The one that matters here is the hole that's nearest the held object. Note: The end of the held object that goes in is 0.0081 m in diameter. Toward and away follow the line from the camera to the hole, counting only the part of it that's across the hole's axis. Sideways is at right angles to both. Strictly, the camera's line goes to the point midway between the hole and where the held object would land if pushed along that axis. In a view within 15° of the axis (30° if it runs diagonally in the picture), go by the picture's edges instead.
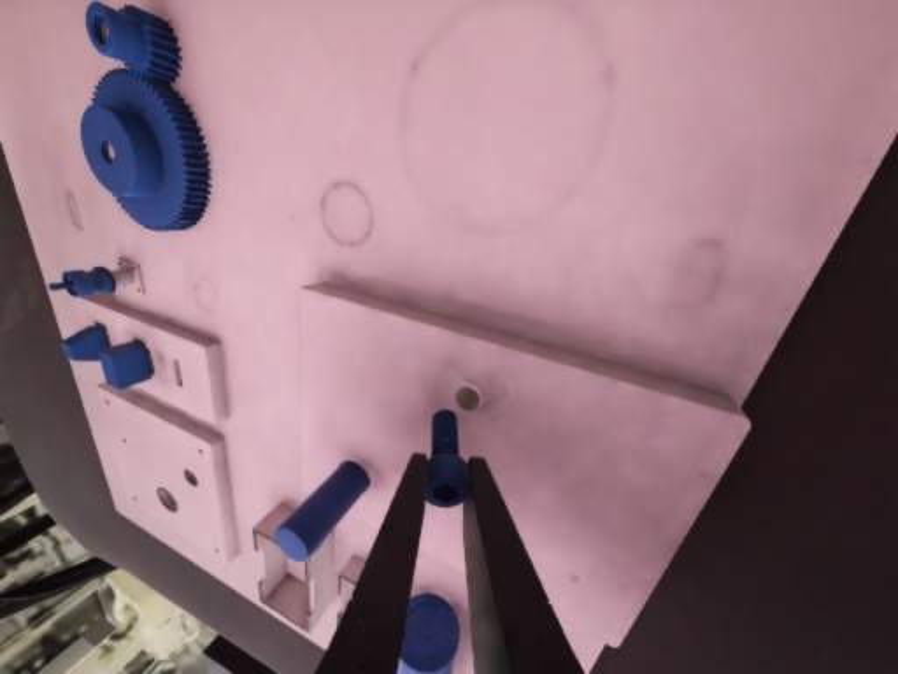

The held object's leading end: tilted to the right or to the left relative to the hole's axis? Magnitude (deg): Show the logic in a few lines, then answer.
Leading end at [444, 417]
20 mm back along its center line: [445, 467]
If it were straight, that would be at [417, 454]
The difference has a component of 31.1 px to the right
At about 3.61 px/mm, that's 31.1 / 3.61 = 8.6 mm
Its rear end leans asin(8.6 / 20) = 25° that way, so its leading end points to the left
Answer: Left, 25 degrees

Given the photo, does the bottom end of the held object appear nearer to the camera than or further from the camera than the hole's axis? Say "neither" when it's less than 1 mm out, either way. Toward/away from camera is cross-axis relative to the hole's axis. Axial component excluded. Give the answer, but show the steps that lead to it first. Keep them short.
Leading end at [444, 417], hole at [467, 399]
Gap along the axis ≈ 9.0 mm
Pushed straight in, it lands at [454, 404]
Its miss has a component of 12.1 px further from the camera
Scale that way ≈ 2.35 px/mm
Offset = 12.1 / 2.35 = 5.1 mm
Answer: Further
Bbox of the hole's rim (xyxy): [455, 387, 479, 410]
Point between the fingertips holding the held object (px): [441, 461]
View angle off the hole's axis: 35 degrees
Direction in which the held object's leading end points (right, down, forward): [-0.02, -0.50, 0.86]
